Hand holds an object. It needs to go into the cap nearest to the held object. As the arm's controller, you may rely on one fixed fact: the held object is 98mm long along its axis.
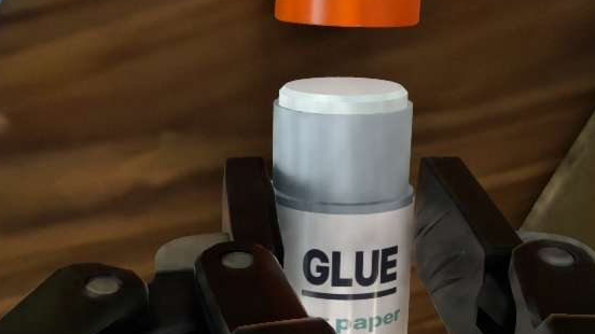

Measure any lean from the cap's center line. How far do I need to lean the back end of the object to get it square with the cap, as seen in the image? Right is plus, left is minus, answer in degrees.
-2°
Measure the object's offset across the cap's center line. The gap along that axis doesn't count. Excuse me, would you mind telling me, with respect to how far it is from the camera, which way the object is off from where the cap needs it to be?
Too near the camera
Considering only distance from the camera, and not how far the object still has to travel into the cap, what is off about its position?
It is too close to the camera
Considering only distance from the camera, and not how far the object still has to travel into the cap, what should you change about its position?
Move it farther from the camera
